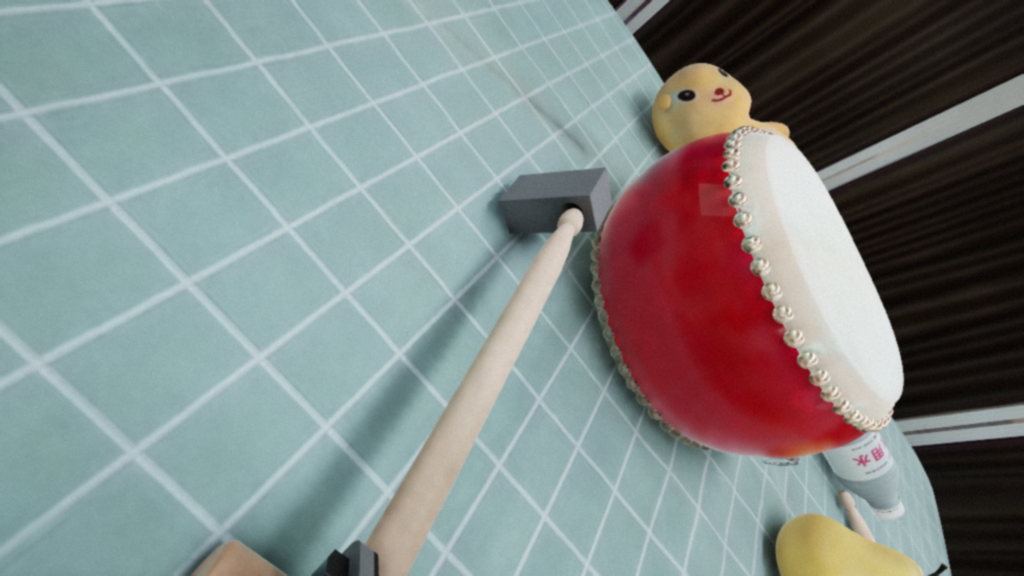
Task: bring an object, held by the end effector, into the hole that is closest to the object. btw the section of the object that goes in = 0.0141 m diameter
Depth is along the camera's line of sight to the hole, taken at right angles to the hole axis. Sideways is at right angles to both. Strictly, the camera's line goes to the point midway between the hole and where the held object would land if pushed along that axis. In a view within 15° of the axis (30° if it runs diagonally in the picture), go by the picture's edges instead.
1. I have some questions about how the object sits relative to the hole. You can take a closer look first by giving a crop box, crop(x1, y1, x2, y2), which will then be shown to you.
crop(530, 190, 630, 290)
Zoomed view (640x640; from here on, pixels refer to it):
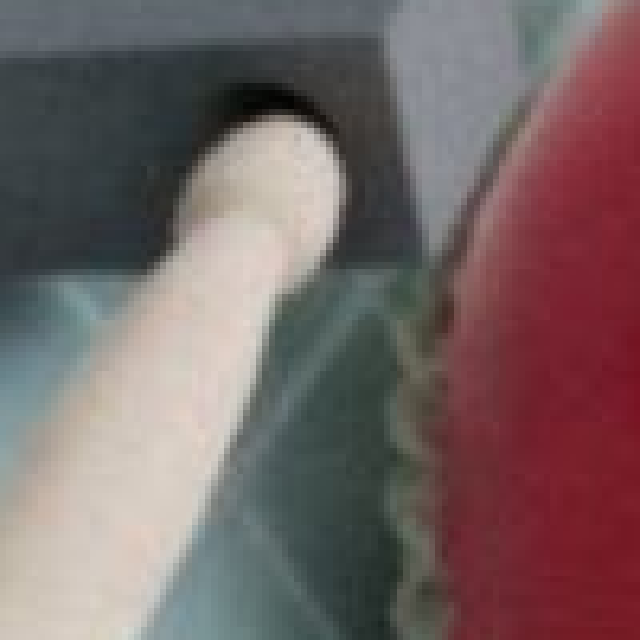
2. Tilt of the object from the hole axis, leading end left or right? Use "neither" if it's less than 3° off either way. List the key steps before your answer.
Leading end at [294, 149]
50 mm back along its center line: [122, 460]
If it were straight, that would be at [110, 458]
The difference has a component of 11.4 px right
At about 12.06 px/mm, that's 11.4 / 12.06 = 0.9 mm
Its tail end leans asin(0.9 / 50) = 1° that way, so its leading end points left
Answer: neither
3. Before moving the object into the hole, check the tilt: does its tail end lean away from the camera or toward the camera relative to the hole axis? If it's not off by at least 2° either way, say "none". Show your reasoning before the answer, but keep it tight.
Leading end at [294, 149]
50 mm back along its center line: [122, 460]
If it were straight, that would be at [110, 458]
The difference has a component of 4.1 px toward the camera
At about 8.9 px/mm, that's 4.1 / 8.9 = 0.5 mm
Its tail end leans asin(0.5 / 50) = 1° that way, so its leading end points away from the camera
Answer: none
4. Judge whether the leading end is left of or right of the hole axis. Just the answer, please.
Right
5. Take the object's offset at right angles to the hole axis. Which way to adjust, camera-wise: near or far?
Far.
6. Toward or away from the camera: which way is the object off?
Toward the camera
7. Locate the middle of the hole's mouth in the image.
[264, 151]
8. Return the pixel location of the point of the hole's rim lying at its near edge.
[298, 95]
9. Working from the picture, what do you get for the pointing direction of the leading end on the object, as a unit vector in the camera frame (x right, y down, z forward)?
[0.38, -0.63, 0.68]
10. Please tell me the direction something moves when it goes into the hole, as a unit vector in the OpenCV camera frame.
[0.40, -0.62, 0.67]
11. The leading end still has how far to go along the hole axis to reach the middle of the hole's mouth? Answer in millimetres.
0.7 mm
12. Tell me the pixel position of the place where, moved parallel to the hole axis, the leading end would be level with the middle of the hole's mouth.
[296, 145]
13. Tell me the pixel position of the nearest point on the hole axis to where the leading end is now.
[262, 154]
